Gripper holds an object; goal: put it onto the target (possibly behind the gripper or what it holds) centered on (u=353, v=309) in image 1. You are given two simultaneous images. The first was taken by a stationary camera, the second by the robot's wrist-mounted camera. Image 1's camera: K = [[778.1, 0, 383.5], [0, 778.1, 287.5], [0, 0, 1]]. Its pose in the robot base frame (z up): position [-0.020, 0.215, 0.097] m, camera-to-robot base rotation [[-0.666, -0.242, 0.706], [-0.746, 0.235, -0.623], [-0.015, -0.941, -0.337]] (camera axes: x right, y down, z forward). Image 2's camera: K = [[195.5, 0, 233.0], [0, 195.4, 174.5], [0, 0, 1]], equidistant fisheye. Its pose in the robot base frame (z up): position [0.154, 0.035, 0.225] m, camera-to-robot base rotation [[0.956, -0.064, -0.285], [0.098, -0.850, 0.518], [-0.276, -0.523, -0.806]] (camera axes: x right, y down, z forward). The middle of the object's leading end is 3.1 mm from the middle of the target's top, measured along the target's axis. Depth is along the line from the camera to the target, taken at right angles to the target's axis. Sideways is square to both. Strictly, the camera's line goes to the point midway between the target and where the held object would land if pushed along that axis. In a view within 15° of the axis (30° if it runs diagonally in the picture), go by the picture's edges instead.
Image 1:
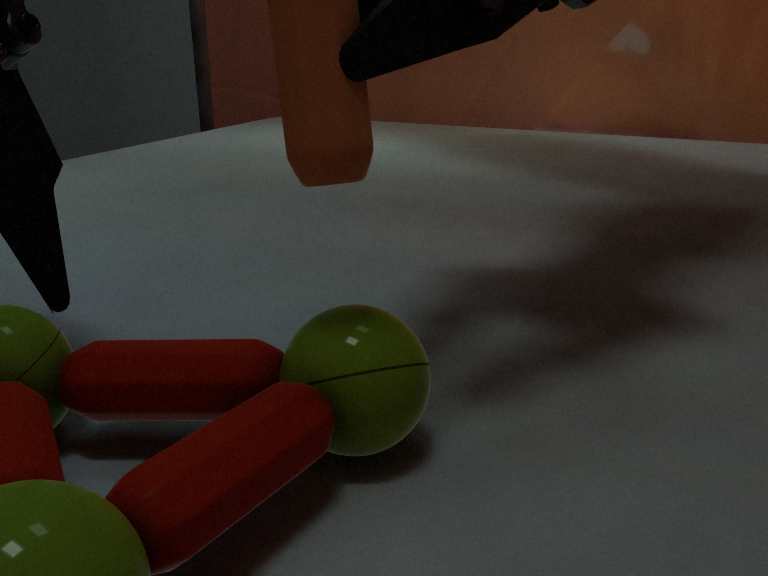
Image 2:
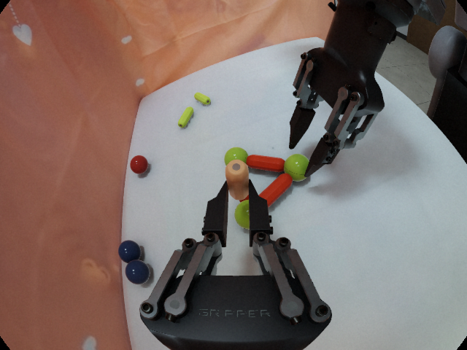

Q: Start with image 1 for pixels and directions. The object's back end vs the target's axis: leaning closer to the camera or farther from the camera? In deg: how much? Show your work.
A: If it were straight, the object would be seen about 69° from end-on
It's seen about 81° from end-on
Its back end leans 81 - 69 = 12° farther from the camera, so its lower end points closer to the camera
So: Farther, 12 degrees
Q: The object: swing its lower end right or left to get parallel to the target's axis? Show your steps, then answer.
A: Lower end at (348, 310)
50 mm back along its center line: (321, 67)
If it were straight, that would be at (340, 64)
The difference has a component of 20.7 px left
At about 5.11 px/mm, that's 20.7 / 5.11 = 4.1 mm
Its back end leans asin(4.1 / 50) = 5° that way, so its lower end points right
So: Left
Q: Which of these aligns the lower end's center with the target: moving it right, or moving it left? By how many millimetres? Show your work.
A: Lower end at (348, 310), target at (353, 309)
Gap along the axis ≈ 3.1 mm
Pushed straight on, it lands at (349, 323)
Its miss has a component of 4.5 px left
Scale that way ≈ 4.6 px/mm
Offset = 4.5 / 4.6 = 1.0 mm
So: Right, 1.0 mm
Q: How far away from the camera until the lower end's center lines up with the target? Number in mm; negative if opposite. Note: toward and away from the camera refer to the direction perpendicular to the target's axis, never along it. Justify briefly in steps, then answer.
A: Image 1: lower end at (348, 310), target at (353, 309)
Image 2: lower end at (240, 202), target at (246, 208)
Let g be the gap along the axis, d the offset away from image 1's camera, and s the offset to the right in image 1
s ≈ -1.0 mm
In image 1 it looks -0.1 mm out along the axis: 0.93 g + 0.36 d = -0.1
In image 2 it looks 8.6 mm out along the axis: 0.43 g - 0.85 d - 0.3 s = 8.6
Solving: g = 3.1 mm, d = -8.2 mm
So: 8.2
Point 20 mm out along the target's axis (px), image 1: (350, 222)
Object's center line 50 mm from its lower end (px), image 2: (238, 183)
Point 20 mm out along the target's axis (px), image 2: (241, 201)
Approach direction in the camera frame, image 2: [0.28, 0.52, 0.81]
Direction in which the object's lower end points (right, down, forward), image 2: [0.08, 0.47, 0.88]
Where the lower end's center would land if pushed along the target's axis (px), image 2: (241, 204)
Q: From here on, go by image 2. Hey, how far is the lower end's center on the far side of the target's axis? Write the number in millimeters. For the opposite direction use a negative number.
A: 8.1
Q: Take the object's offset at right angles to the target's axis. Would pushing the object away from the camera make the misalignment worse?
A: Yes
